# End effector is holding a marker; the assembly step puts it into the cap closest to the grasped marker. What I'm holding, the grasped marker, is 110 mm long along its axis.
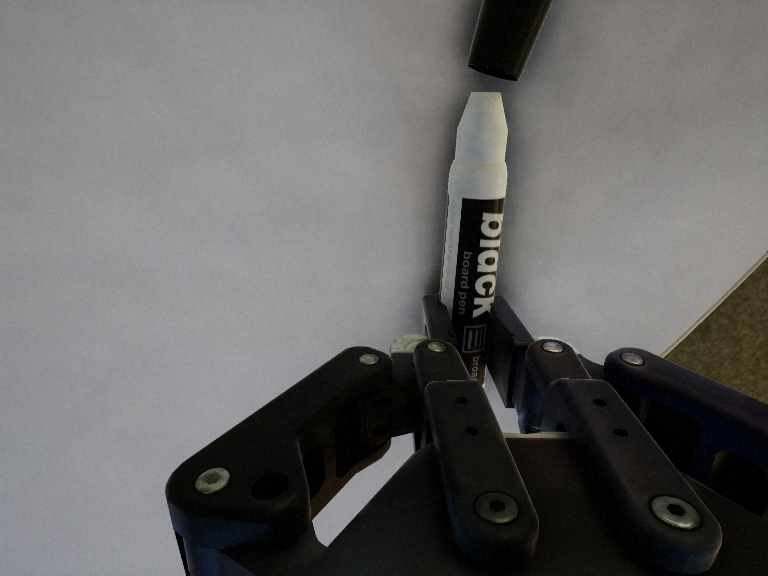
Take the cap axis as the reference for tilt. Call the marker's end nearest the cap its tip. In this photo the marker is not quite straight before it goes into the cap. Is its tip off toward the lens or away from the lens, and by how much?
Toward the lens, 3°

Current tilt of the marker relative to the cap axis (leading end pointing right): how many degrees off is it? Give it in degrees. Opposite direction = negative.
-14

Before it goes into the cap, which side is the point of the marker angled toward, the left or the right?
It's angled toward the left.

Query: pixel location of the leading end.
(485, 92)

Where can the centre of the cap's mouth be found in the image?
(492, 71)

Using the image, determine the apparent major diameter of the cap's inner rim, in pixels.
53 px

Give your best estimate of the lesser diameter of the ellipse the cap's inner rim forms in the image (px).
7 px

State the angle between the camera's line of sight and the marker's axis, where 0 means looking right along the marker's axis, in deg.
88 degrees

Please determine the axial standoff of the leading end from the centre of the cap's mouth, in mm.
6 mm

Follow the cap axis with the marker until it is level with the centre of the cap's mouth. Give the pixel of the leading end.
(492, 71)
